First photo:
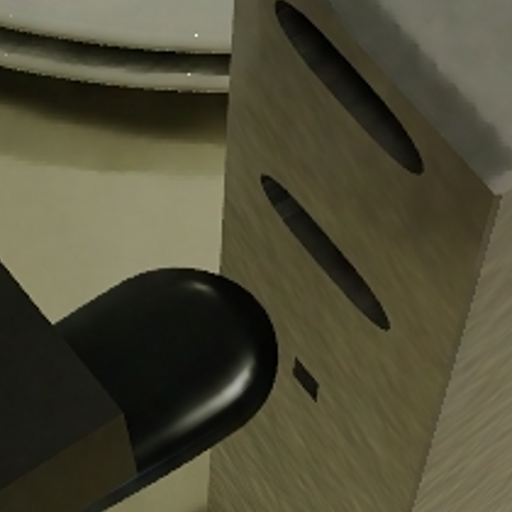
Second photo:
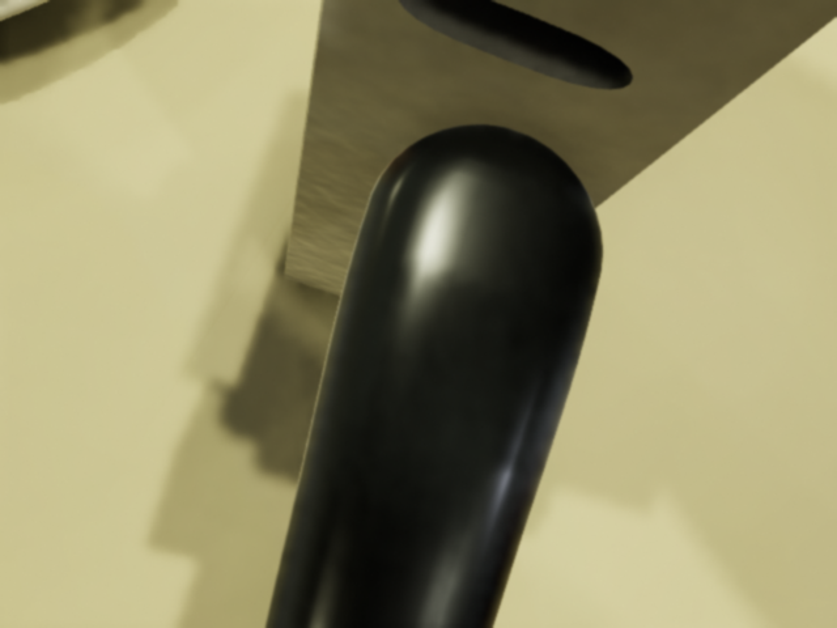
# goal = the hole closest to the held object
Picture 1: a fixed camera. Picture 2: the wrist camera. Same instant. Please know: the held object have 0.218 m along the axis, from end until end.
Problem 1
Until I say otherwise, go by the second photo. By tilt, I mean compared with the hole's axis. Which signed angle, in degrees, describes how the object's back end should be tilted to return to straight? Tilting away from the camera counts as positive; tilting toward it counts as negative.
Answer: -5°
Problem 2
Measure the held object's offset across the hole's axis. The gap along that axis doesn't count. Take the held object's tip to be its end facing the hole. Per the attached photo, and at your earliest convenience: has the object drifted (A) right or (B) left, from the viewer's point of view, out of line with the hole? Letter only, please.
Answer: A
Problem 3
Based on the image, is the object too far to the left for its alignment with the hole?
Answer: No
